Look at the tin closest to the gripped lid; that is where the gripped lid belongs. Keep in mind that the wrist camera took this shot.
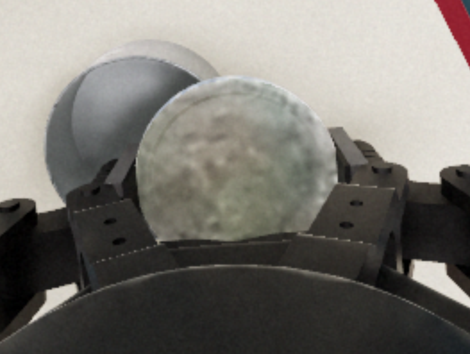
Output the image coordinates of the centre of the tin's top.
(139, 150)
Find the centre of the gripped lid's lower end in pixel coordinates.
(236, 174)
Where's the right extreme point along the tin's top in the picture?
(236, 166)
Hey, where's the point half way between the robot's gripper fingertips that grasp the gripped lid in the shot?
(237, 166)
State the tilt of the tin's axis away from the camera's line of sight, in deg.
24°
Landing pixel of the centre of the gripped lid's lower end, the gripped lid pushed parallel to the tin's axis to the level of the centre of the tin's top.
(236, 170)
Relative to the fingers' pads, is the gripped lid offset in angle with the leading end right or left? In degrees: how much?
Can't tell exactly from this view: somewhere between 28° left and 7° right. I'd look again from closer, or from another side.
